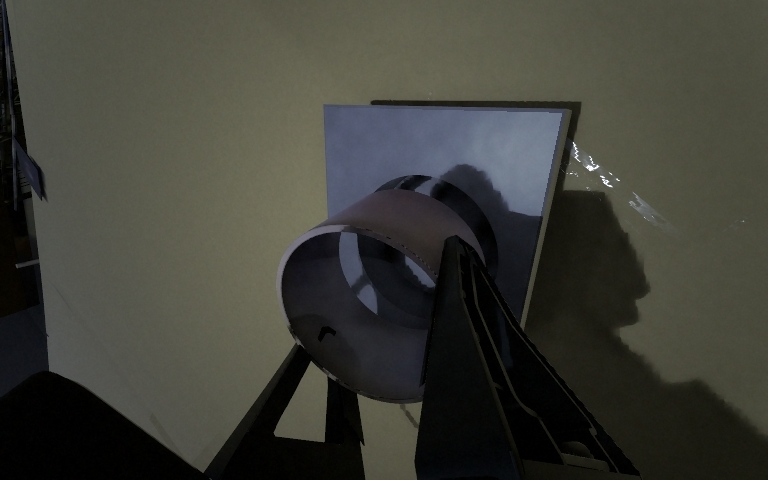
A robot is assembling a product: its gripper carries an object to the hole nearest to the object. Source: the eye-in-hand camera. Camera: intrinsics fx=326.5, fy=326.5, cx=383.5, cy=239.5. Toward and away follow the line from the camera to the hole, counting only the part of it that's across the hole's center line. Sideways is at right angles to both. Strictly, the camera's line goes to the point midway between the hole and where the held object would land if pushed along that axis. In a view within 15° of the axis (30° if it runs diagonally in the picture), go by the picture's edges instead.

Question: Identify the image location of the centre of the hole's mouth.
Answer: (419, 251)
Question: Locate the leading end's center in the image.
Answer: (403, 267)
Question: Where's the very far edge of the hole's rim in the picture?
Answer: (375, 287)
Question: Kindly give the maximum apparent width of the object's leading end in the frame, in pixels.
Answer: 162
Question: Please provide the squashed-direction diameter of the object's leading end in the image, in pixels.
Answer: 132
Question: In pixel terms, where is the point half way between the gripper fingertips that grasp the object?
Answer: (380, 288)
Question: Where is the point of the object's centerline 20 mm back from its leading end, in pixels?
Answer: (388, 286)
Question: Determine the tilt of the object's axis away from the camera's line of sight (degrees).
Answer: 36
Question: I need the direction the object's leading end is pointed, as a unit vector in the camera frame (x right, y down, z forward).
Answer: [0.41, -0.39, 0.83]
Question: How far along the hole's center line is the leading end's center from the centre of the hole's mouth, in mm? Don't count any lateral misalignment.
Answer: 14 mm
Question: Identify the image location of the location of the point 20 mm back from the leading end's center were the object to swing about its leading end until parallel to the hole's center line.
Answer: (383, 283)
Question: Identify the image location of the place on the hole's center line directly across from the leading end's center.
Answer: (407, 261)
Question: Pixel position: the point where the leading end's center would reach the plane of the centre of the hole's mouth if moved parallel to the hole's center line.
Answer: (415, 257)
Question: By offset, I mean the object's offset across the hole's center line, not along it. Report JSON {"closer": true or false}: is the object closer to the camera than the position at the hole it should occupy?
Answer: {"closer": false}
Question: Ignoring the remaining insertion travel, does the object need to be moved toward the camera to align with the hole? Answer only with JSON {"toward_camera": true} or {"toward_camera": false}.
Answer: {"toward_camera": true}
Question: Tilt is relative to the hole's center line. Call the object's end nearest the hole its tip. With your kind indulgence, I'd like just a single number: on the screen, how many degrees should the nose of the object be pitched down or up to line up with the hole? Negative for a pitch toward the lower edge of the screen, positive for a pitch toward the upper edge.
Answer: -7°
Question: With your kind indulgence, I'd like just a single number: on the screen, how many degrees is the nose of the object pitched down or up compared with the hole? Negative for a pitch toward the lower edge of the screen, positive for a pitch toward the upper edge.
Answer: +7°
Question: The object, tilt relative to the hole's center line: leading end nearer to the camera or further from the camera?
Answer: further
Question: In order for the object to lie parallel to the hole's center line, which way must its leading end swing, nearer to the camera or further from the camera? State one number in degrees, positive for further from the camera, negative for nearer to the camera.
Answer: -2
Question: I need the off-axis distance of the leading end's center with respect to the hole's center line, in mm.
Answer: 4
